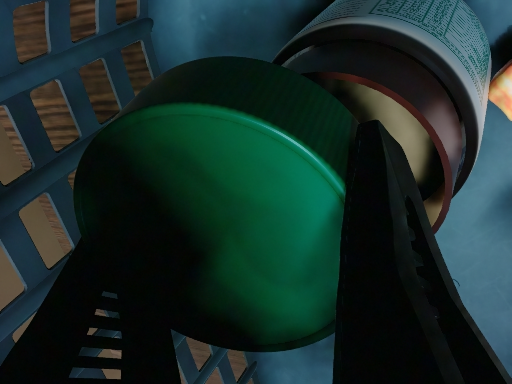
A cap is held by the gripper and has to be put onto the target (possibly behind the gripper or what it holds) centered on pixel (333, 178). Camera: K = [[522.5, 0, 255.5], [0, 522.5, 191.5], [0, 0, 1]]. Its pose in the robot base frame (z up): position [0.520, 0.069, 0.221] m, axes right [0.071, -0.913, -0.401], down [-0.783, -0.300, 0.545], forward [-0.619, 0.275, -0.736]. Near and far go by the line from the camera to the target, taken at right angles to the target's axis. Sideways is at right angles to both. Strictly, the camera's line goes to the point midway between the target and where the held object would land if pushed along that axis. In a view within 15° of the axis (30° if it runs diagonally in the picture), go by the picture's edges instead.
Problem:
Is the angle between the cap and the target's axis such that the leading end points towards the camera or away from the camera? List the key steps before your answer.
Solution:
Leading end at (244, 188)
20 mm back along its center line: (218, 239)
If it were straight, that would be at (206, 237)
The difference has a component of 4.5 px towards the camera
At about 3.0 px/mm, that's 4.5 / 3.0 = 1.5 mm
Its tail end leans asin(1.5 / 20) = 4° that way, so its leading end points away from the camera
Answer: Away
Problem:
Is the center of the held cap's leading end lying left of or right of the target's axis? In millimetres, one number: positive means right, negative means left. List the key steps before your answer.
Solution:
Leading end at (244, 188), target at (333, 178)
Gap along the axis ≈ 16.5 mm
Pushed straight on, it lands at (270, 155)
Its miss has a component of 65.6 px left
Scale that way ≈ 3.75 px/mm
Offset = 65.6 / 3.75 = 17.5 mm
Answer: -17.5
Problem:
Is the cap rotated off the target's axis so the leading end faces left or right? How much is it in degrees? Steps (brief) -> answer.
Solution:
Leading end at (244, 188)
20 mm back along its center line: (218, 239)
If it were straight, that would be at (206, 237)
The difference has a component of 10.6 px right
At about 4.56 px/mm, that's 10.6 / 4.56 = 2.3 mm
Its tail end leans asin(2.3 / 20) = 7° that way, so its leading end points left
Answer: 7° left
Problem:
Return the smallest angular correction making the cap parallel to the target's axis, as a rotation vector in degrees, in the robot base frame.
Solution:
[-8, -2, 0]
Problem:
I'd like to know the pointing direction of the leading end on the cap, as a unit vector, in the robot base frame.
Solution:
[-0.03, 0.13, -0.99]
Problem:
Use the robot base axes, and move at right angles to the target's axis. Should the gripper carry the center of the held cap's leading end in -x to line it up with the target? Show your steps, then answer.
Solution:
Move right ≈ 17.5 mm, along [-0.34, -0.94, 0.00]
Move away from the camera ≈ -5.3 mm, along [-0.94, 0.34, 0.00]
x: 17.5 × -0.34 + -5.3 × -0.94 = -1.0 mm
Answer: Yes
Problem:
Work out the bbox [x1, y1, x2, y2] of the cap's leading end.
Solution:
[119, 56, 385, 288]
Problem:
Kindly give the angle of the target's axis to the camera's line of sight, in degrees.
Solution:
37
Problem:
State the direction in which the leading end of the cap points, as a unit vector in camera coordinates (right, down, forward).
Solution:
[0.27, -0.56, 0.79]
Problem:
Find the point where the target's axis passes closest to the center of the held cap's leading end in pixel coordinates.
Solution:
(313, 214)
